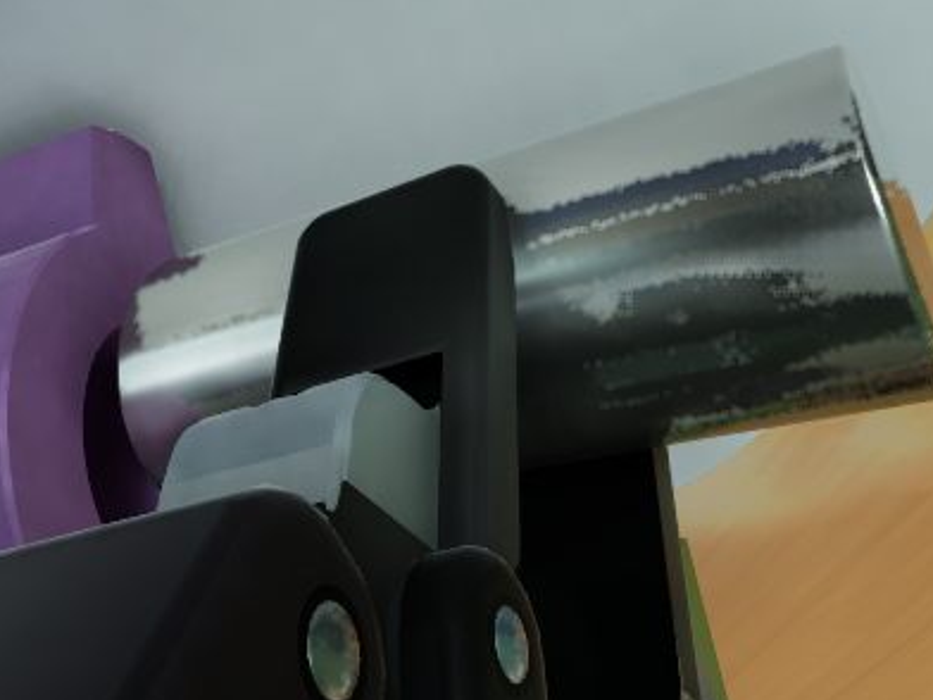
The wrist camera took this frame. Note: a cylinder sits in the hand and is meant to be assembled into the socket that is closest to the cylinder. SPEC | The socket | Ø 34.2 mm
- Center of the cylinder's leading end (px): (208, 382)
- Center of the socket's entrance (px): (166, 452)
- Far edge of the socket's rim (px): (227, 431)
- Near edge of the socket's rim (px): (88, 479)
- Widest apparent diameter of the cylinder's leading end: 266 px
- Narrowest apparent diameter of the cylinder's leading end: 170 px
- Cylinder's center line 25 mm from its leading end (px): (375, 341)
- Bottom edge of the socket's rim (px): (198, 594)
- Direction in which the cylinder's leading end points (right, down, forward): [-0.83, 0.31, 0.46]
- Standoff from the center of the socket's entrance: 8.4 mm
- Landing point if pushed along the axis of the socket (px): (150, 400)
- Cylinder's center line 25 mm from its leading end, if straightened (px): (391, 327)
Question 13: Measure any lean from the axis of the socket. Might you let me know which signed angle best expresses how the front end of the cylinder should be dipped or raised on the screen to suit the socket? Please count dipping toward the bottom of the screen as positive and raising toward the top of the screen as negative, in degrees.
+2.6°
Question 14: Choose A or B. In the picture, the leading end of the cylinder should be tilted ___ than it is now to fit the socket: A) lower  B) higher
A
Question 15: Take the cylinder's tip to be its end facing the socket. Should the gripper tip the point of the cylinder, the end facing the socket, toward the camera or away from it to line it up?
Toward the camera
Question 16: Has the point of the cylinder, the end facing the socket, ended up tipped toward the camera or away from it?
Away from it
